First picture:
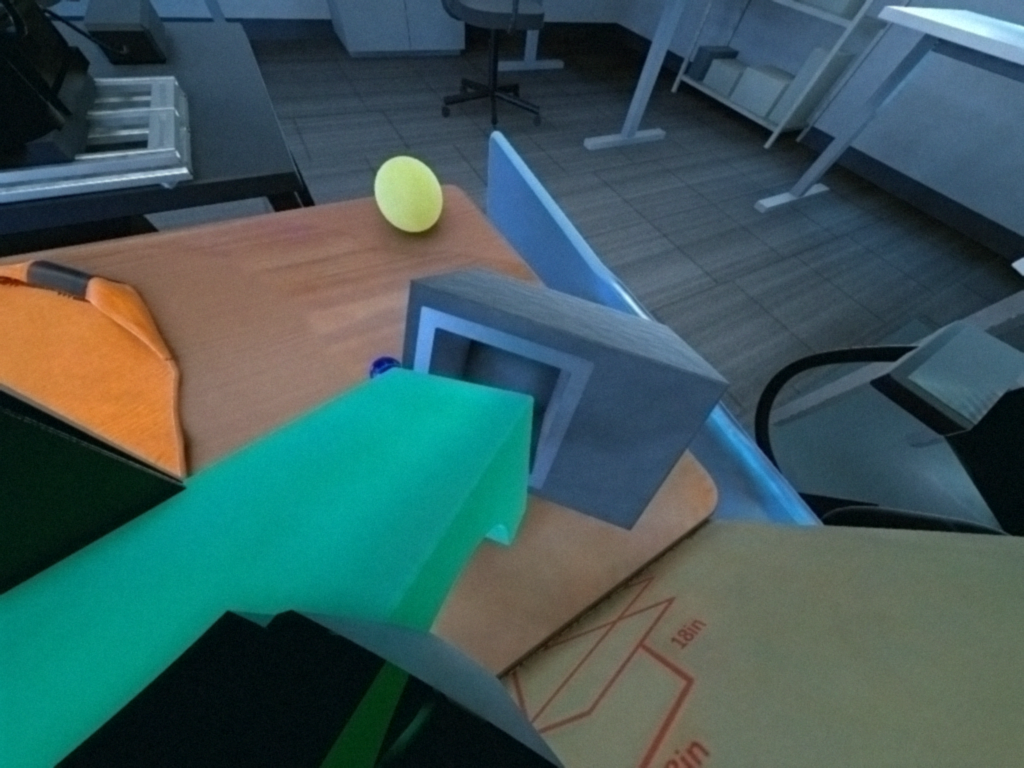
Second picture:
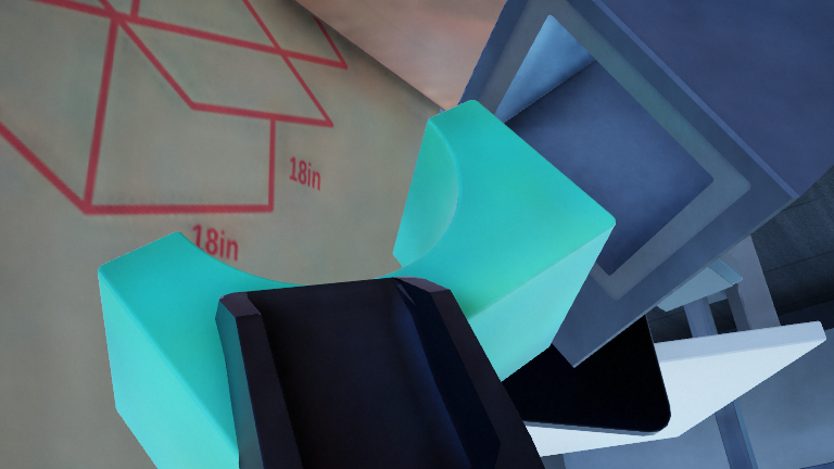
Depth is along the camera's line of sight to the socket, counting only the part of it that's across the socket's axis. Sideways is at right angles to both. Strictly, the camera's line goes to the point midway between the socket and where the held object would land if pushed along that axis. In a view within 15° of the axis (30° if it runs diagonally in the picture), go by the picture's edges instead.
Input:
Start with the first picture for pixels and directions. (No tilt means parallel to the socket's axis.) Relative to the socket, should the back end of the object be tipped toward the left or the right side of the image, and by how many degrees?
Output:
Toward the right side, 7 degrees
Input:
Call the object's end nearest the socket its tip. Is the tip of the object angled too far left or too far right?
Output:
Too far right
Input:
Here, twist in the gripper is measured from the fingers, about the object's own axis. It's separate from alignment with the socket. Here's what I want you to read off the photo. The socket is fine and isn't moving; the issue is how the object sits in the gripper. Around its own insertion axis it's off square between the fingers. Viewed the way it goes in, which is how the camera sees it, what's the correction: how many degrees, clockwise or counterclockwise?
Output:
8 degrees clockwise
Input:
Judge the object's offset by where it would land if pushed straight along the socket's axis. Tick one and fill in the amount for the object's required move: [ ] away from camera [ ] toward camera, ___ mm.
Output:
Away from camera, 2.2 mm
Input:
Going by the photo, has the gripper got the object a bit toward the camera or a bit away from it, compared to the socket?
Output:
A bit toward the camera, 2.2 mm.
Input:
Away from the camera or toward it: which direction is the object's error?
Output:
Toward the camera.
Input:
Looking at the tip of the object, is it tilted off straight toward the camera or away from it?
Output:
Toward
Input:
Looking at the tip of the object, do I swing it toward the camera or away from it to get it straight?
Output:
Away
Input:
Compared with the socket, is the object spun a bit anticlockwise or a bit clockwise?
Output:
anticlockwise
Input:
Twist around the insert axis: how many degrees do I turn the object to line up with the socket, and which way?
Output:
13°, clockwise
